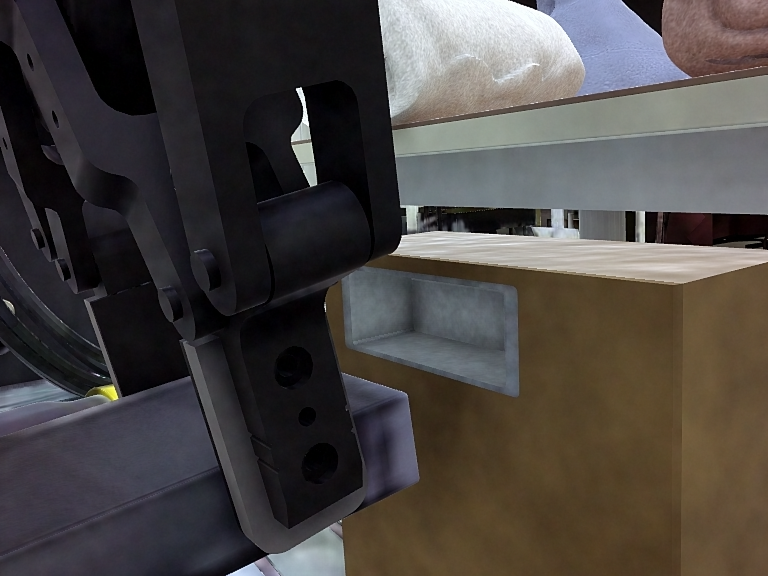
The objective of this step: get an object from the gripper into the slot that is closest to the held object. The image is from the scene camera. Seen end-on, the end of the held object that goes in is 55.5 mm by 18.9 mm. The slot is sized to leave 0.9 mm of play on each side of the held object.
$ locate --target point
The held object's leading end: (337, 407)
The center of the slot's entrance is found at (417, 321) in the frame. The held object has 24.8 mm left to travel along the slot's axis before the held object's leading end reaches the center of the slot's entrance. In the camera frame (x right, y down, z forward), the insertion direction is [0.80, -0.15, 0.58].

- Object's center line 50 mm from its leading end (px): (111, 500)

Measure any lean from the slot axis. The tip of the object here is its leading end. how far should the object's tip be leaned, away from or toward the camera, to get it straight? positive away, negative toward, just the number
+2°

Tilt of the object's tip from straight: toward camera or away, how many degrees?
Toward, 2°

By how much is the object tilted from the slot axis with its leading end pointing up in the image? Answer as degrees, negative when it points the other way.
+6

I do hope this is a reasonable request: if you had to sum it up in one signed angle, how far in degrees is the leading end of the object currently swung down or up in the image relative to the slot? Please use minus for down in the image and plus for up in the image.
+6°
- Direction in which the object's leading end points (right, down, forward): [0.79, -0.25, 0.57]
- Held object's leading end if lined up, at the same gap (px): (329, 341)
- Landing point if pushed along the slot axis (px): (424, 382)

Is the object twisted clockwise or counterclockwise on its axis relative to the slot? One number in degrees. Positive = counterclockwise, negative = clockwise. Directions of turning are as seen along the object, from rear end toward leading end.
+1
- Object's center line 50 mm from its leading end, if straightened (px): (105, 474)

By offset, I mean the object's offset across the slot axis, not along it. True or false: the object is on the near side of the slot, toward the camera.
False

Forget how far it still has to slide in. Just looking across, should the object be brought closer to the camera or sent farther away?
closer
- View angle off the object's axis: 62°

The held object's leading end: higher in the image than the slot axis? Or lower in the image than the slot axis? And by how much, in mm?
Lower, 14.3 mm

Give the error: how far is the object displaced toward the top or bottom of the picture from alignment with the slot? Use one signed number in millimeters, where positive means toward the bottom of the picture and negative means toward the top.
+14.3 mm
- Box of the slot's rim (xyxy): [347, 269, 507, 388]
